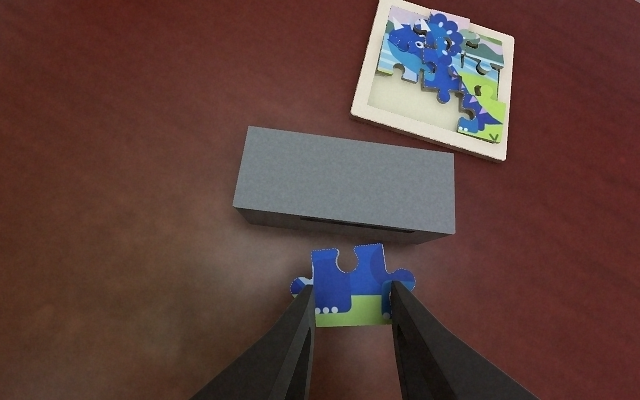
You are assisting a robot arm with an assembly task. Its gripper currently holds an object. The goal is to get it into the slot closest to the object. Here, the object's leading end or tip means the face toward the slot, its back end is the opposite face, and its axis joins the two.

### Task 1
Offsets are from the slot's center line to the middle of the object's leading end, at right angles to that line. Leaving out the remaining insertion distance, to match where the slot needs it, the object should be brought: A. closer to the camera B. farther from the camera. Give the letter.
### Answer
B

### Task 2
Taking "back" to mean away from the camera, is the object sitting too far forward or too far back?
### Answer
too far forward

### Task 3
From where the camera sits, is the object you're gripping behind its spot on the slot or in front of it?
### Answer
In front

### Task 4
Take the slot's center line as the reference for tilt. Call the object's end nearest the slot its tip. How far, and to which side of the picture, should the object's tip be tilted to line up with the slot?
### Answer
10° to the right

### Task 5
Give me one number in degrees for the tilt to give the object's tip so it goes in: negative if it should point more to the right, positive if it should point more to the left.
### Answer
-10°

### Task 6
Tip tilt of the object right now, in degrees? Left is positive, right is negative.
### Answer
+10°

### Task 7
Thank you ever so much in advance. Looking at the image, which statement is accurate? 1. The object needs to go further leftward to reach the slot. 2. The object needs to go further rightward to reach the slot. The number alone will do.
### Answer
2

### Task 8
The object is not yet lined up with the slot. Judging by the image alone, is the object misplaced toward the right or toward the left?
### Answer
Toward the left

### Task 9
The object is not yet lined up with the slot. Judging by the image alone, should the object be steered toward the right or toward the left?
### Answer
Toward the right
